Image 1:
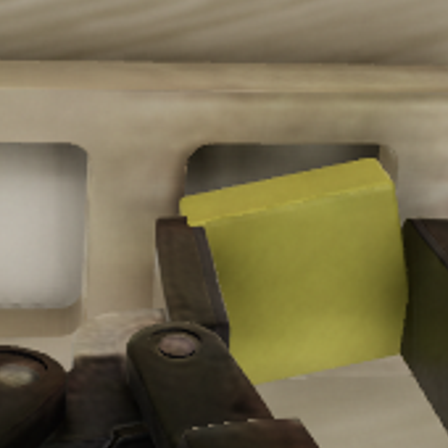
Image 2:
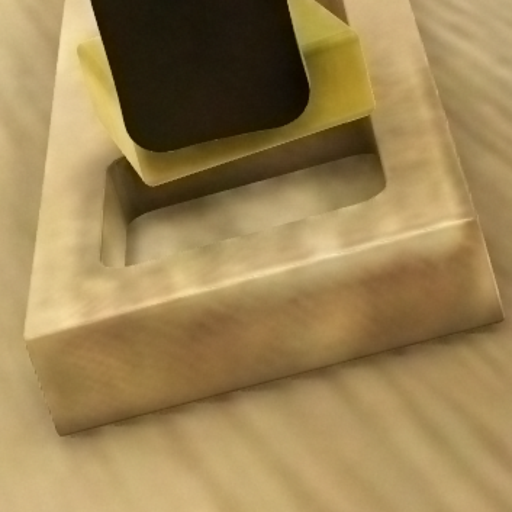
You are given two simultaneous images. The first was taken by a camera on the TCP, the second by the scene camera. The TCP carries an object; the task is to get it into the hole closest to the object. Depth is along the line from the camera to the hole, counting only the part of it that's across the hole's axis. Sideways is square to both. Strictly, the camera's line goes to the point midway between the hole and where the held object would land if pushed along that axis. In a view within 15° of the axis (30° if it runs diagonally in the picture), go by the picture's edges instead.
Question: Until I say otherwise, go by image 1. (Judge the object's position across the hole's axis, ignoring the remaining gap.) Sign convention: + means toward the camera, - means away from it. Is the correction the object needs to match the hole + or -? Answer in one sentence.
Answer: The correction is -.
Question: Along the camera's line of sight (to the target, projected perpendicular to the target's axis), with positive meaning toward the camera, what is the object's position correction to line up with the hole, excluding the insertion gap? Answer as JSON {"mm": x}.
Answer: {"mm": -2}
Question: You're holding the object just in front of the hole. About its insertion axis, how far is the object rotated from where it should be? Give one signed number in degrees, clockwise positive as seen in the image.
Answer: -14°
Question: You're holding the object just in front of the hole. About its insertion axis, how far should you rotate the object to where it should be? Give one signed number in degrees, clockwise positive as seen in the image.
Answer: +14°
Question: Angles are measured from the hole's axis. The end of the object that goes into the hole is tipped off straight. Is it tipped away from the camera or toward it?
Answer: away
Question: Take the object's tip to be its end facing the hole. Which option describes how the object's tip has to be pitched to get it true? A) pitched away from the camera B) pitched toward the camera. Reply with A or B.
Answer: B
